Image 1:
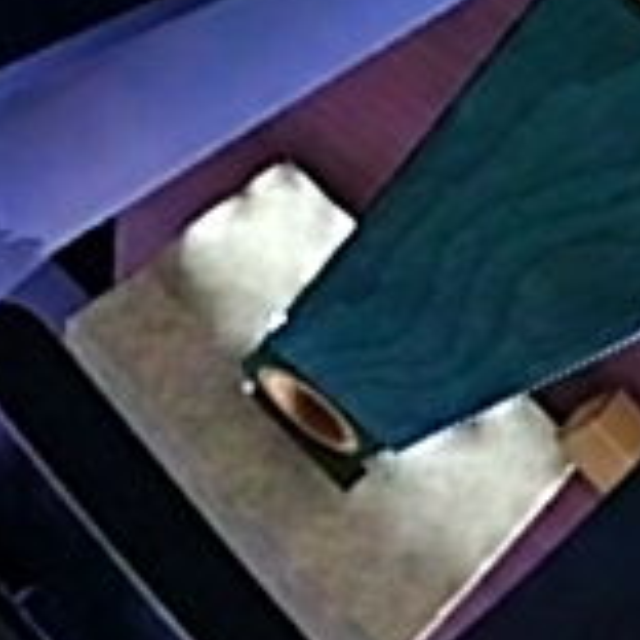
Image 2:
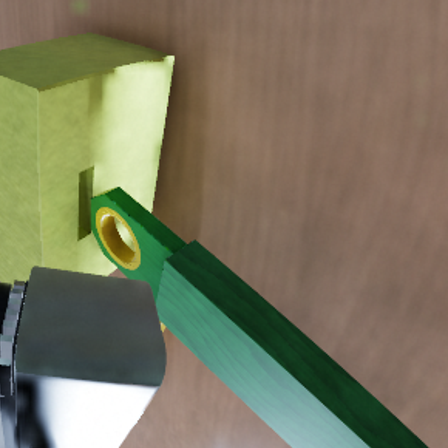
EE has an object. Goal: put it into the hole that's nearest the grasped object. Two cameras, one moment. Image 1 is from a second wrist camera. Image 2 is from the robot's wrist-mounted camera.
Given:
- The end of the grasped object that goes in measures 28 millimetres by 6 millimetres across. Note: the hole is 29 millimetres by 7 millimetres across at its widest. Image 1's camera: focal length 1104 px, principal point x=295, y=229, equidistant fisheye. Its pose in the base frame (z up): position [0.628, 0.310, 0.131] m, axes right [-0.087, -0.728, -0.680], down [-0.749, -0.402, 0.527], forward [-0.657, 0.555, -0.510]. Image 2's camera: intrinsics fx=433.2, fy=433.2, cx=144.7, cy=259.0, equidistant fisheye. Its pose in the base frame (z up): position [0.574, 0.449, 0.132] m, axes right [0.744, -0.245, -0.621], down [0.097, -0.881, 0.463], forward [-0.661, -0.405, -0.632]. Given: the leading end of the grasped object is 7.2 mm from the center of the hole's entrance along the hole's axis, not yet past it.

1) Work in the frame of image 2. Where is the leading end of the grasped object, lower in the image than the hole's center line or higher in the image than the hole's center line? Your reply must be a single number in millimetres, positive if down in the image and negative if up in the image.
-0.6

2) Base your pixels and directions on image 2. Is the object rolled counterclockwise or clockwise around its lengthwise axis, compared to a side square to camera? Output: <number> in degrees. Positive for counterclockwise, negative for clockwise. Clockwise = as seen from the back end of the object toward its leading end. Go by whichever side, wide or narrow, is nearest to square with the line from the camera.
-32

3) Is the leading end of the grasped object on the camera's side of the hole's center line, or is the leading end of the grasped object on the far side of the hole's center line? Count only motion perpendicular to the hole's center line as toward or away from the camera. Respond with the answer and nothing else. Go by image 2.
camera's side

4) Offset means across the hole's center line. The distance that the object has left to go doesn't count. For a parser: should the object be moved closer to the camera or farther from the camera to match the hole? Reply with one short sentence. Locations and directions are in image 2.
It should be moved farther from the camera.

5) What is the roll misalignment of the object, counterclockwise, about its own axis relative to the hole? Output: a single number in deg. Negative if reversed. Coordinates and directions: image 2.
+8

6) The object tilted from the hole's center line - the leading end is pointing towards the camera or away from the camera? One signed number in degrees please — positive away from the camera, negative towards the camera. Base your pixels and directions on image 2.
+1

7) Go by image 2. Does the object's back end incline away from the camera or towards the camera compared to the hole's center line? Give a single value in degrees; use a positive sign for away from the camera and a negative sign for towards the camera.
-1

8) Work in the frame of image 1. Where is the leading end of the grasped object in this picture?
x=299, y=412

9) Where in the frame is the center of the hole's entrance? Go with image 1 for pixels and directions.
x=305, y=429

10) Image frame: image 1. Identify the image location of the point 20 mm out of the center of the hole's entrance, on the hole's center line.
x=333, y=391

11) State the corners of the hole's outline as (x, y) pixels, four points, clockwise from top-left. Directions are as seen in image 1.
x=241, y=386, x=266, y=365, x=369, y=471, x=345, y=493

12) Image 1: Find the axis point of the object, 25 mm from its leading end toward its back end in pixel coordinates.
x=333, y=385

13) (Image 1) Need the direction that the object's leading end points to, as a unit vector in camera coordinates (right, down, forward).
[-0.23, 0.34, 0.91]

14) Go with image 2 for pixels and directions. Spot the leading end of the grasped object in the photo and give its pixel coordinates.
x=97, y=209

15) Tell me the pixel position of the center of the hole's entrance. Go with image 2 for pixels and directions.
x=85, y=205

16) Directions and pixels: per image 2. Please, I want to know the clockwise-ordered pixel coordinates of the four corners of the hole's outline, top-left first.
x=79, y=172, x=94, y=165, x=91, y=233, x=77, y=241

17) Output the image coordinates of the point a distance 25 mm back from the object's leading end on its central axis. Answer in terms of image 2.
x=147, y=256

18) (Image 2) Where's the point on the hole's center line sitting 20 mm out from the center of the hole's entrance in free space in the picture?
x=129, y=230

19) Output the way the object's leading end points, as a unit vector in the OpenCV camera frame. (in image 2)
[-0.67, -0.62, 0.42]

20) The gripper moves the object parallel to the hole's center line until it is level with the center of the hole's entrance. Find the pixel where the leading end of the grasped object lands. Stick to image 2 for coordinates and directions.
x=82, y=201

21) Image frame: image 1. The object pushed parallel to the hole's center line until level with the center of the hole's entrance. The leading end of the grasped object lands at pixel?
x=290, y=425

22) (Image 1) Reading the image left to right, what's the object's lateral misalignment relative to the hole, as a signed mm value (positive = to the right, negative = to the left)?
-3.1 mm

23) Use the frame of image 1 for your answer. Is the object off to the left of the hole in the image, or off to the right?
It's off to the left.
